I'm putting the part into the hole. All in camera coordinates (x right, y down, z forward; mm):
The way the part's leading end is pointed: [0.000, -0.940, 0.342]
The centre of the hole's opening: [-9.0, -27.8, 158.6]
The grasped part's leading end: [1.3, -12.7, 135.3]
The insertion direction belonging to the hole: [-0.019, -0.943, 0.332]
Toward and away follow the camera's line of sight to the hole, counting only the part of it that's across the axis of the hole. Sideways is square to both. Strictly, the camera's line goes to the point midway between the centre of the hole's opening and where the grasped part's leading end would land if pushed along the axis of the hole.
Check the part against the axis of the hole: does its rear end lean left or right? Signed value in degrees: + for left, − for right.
1
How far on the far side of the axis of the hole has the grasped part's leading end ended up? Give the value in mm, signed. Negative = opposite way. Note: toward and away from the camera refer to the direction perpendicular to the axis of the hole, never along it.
-17
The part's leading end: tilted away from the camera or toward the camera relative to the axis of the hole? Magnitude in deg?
1° away
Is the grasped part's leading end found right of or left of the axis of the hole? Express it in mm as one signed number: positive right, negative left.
9
